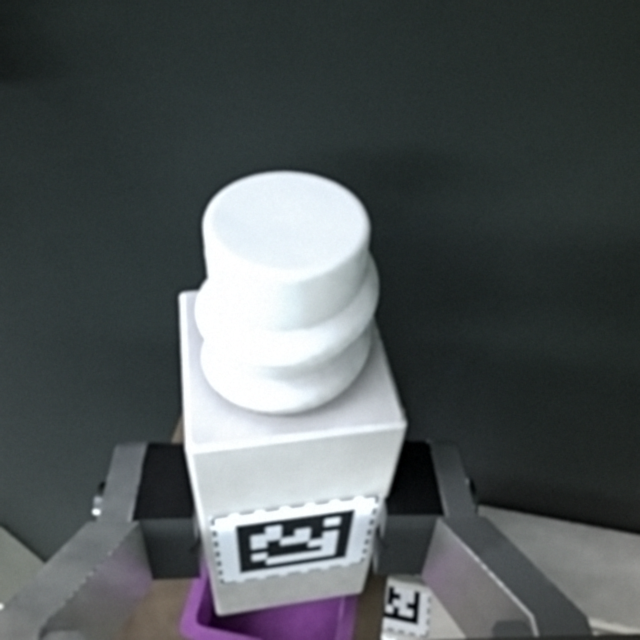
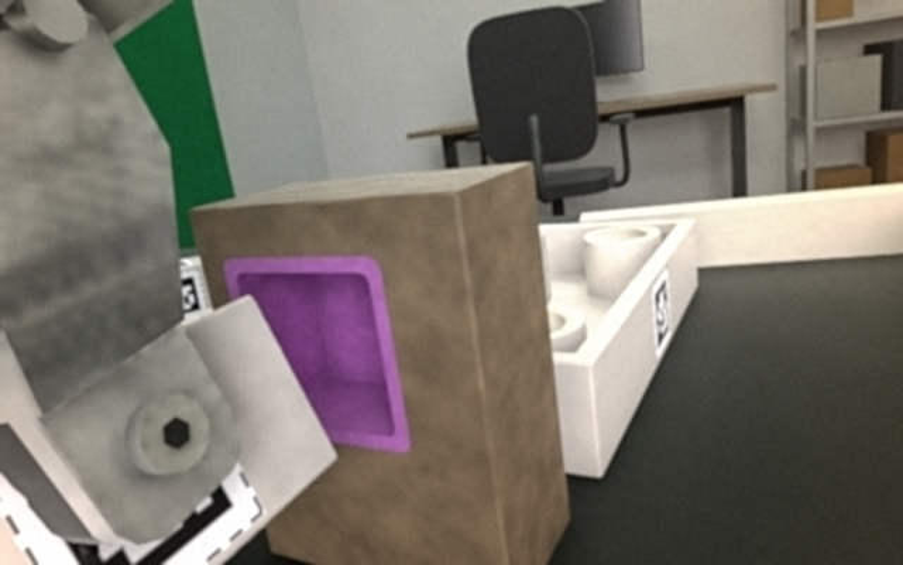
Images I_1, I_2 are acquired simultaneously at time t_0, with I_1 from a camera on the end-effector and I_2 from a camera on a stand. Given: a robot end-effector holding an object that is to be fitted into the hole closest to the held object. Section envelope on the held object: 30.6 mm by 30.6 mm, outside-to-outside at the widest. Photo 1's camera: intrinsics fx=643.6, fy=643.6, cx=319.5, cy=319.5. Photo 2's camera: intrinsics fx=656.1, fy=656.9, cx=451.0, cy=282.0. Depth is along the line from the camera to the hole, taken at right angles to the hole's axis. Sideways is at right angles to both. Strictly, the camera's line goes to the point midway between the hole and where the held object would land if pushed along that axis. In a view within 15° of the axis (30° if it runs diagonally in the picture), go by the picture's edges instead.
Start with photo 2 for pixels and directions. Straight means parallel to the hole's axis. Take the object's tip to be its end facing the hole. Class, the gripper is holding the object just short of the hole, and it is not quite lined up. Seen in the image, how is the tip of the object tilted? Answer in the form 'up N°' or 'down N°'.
up 1.8°
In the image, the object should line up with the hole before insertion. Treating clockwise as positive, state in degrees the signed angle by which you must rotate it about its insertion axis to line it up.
+19.9°
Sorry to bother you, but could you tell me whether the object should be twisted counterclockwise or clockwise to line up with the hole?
Clockwise
